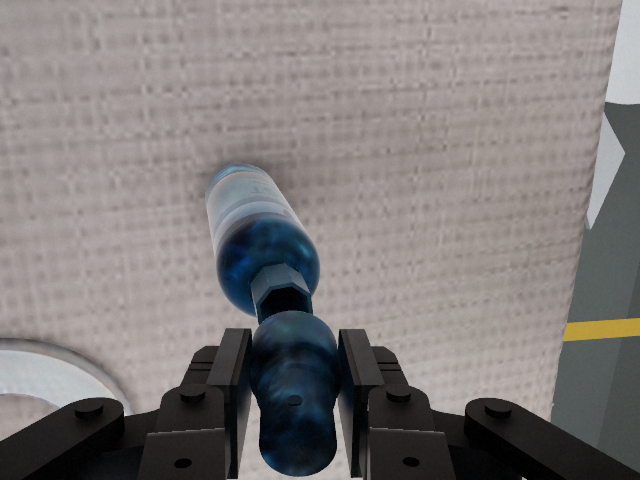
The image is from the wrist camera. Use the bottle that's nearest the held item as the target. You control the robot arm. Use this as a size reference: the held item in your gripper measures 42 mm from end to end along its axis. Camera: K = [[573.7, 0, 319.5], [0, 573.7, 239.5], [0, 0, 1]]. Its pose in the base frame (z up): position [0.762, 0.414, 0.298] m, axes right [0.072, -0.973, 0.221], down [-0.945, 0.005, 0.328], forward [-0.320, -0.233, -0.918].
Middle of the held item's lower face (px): [294, 346]
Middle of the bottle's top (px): [285, 310]
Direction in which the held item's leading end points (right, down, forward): [-0.03, -0.35, 0.94]
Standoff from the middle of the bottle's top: 19.1 mm
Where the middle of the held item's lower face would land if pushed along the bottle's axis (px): [283, 316]
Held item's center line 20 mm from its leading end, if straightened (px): [308, 385]
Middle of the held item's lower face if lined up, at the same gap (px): [296, 339]
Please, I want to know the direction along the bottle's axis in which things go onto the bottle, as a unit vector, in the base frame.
[0.00, 0.00, -1.00]
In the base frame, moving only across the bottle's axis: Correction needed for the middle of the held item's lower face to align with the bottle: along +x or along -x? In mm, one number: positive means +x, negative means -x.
+2.4
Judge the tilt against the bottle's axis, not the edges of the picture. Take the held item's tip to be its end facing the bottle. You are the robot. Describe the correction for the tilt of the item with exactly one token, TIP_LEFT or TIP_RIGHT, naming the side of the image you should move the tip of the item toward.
TIP_LEFT
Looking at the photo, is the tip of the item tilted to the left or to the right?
To the right.
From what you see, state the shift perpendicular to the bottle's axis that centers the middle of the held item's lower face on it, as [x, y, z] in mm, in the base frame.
[2.4, -0.3, 0.0]
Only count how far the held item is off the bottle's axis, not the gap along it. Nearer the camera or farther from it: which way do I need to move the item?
Nearer the camera.
